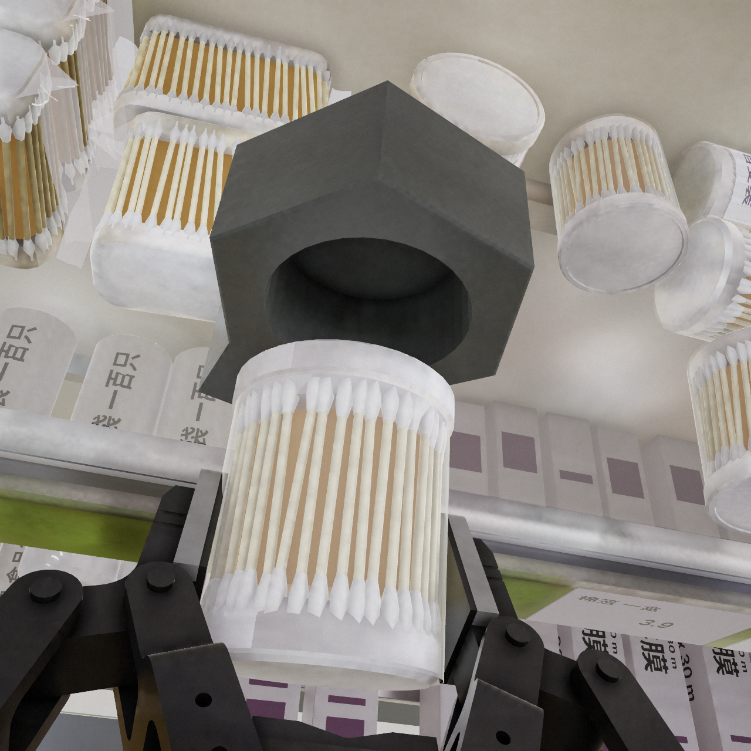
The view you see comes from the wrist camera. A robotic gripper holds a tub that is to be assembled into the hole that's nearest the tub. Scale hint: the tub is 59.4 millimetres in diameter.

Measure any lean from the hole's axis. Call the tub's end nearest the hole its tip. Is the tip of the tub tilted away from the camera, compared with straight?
No
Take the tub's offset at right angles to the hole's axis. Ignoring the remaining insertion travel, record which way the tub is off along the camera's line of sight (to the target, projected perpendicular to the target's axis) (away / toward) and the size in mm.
Away, 6 mm
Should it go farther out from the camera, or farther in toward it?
Farther in toward the camera, 6 mm.
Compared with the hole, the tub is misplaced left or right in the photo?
Left
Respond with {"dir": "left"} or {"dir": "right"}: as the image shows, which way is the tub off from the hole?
{"dir": "left"}
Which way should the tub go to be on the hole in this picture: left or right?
right
